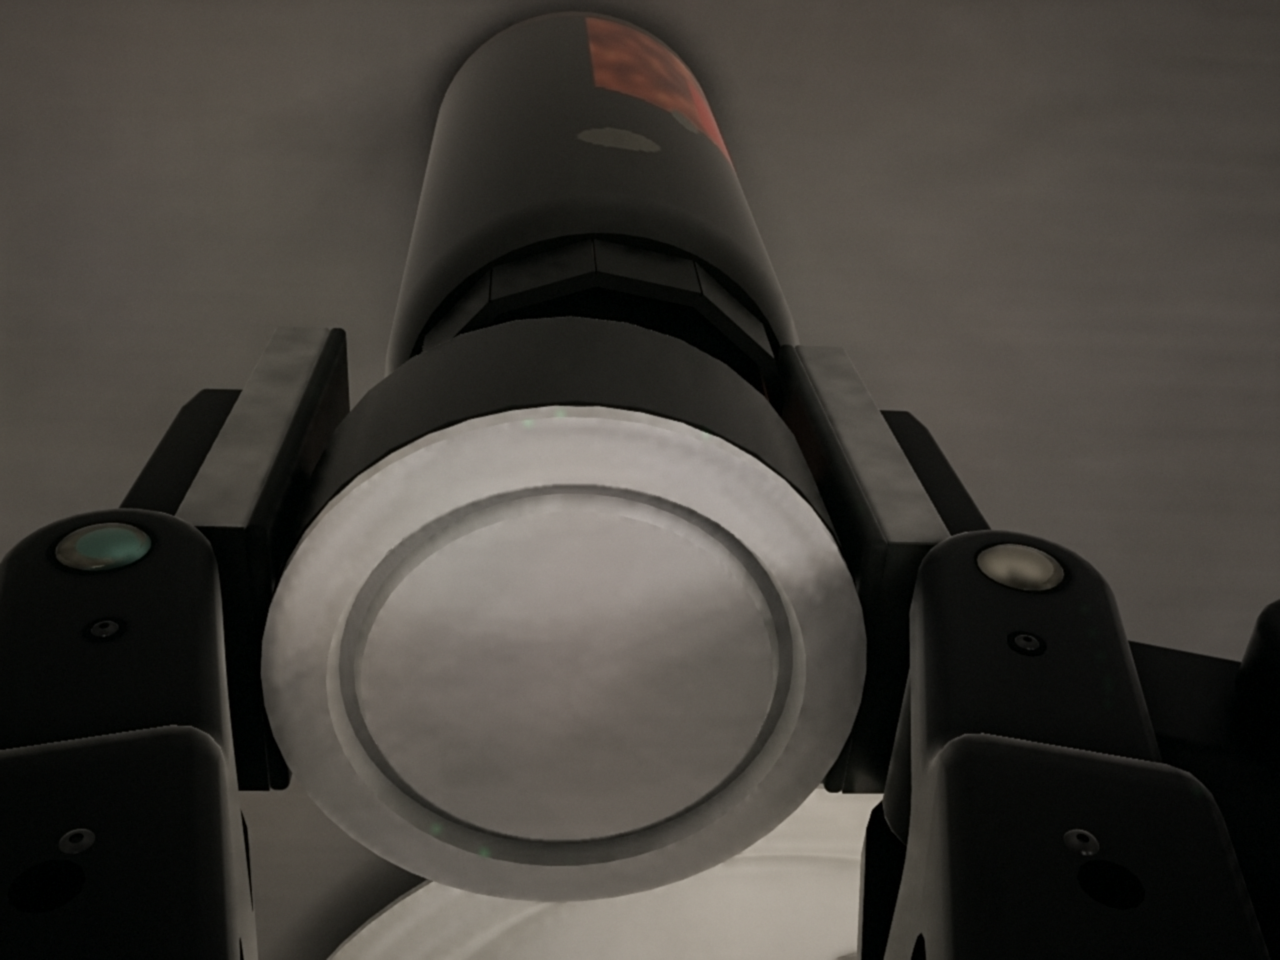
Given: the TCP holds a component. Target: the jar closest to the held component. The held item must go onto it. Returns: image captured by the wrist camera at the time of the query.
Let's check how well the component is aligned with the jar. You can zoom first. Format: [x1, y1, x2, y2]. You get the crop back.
[310, 140, 1050, 880]
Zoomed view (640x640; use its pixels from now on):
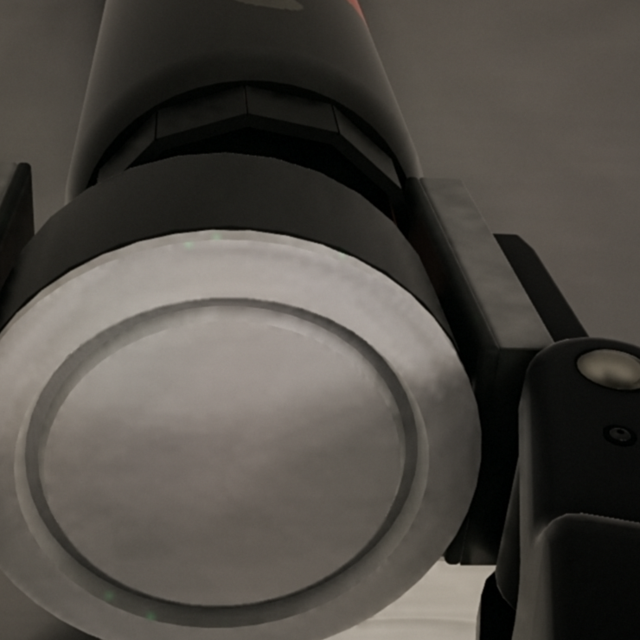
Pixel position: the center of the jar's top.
[251, 271]
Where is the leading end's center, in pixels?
[220, 361]
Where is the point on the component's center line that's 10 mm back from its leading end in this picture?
[222, 425]
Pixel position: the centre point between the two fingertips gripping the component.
[217, 250]
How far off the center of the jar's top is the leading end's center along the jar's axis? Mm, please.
15.9 mm
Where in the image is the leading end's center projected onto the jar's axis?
[258, 362]
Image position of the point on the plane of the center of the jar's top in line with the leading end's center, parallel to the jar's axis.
[217, 270]
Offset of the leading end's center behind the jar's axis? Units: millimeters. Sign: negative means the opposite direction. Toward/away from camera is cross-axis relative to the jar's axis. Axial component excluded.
-0.4
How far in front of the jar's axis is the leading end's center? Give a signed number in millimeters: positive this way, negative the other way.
+0.4
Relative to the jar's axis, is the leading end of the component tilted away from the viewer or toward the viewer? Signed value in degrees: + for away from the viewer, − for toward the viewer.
+5
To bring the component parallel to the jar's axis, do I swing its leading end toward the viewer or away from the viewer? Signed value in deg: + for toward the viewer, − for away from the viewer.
+5
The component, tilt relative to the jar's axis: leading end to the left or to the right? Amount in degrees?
0°
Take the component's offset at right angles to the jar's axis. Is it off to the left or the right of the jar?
left
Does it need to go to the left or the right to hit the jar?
right
